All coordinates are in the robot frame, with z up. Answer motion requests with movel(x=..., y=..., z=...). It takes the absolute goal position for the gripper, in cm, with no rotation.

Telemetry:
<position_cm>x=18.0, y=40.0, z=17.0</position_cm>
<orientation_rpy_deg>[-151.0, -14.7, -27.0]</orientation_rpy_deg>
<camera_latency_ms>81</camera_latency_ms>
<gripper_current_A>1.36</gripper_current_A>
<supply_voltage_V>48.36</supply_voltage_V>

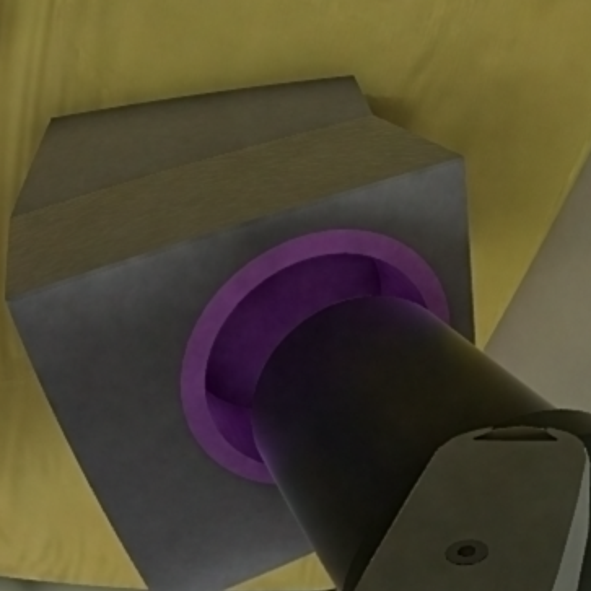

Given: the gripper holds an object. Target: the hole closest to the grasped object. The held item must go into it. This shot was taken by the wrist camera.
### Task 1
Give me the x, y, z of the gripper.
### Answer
x=18.0, y=40.0, z=17.0
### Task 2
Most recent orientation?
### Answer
[-151.0, -14.7, -27.0]
